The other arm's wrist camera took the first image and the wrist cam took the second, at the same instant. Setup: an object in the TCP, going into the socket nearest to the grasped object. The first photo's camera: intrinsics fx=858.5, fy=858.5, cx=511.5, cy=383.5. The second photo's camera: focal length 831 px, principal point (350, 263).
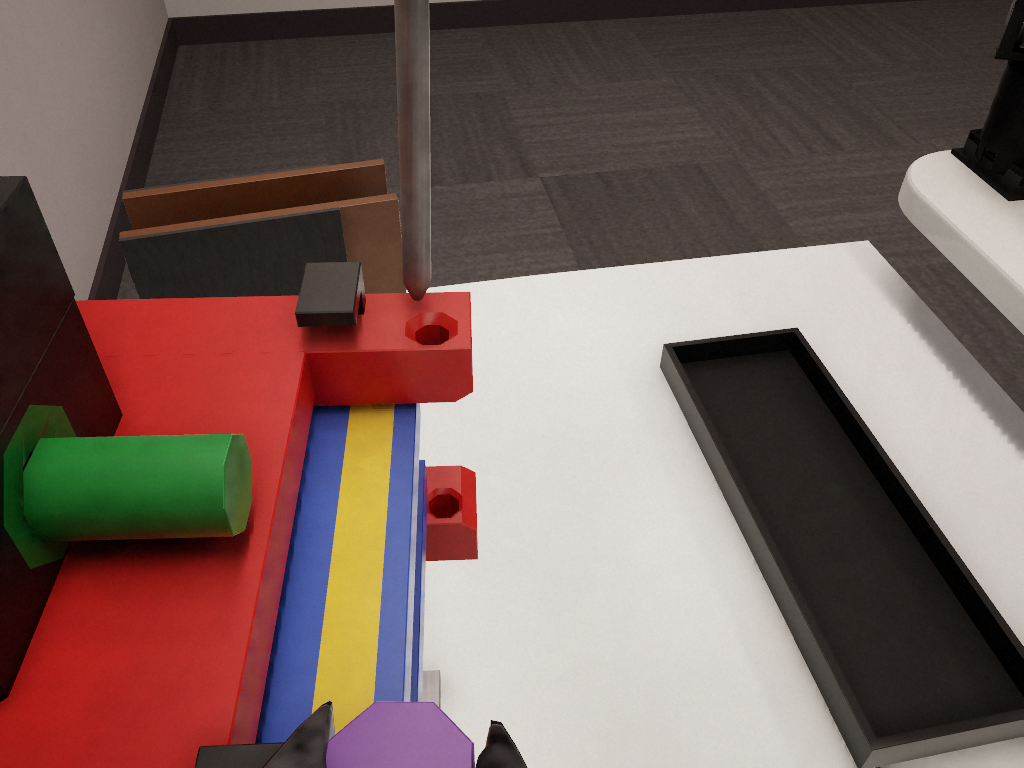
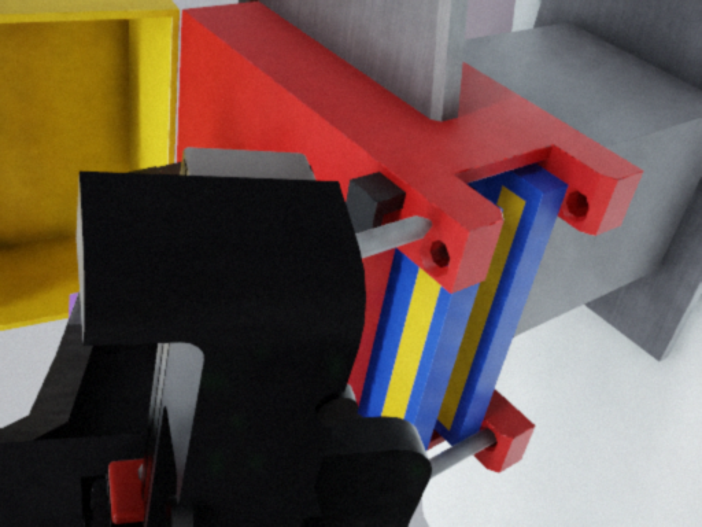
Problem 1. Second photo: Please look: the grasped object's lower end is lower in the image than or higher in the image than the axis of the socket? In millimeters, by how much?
Higher, 8.5 mm
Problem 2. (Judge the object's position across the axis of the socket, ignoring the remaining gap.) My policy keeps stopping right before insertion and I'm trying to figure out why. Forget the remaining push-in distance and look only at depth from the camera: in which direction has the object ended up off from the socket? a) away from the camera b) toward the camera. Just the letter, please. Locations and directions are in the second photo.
b
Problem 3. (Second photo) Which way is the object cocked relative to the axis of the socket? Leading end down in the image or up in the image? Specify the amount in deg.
0 deg
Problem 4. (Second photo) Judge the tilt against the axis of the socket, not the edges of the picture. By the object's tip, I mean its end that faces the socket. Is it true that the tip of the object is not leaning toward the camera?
Yes
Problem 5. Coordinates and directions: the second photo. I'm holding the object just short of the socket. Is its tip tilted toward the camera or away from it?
Away from the camera.
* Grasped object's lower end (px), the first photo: (417, 299)
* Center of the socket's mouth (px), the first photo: (431, 328)
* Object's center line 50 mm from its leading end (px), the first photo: (413, 76)
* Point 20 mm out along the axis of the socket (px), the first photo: (426, 251)
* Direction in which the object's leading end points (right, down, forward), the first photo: [-0.05, 0.77, 0.63]
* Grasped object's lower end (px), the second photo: (429, 223)
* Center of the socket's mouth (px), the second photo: (434, 255)
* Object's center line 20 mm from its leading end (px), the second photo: (374, 241)
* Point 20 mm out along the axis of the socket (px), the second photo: (377, 276)
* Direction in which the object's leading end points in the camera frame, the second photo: [0.75, -0.25, 0.62]
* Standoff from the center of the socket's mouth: 1.4 mm
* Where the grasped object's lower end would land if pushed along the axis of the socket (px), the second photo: (433, 222)
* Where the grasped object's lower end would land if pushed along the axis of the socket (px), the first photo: (417, 304)
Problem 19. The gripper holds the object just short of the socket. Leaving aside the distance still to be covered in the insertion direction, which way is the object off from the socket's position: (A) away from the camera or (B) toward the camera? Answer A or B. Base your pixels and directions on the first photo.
A
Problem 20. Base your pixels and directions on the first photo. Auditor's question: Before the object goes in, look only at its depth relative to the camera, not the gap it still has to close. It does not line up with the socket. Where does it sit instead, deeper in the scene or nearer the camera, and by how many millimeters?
Deeper in the scene, 9.1 mm
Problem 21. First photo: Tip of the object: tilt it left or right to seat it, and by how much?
Right by 3°
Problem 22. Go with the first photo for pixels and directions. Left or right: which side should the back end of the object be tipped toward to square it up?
Left
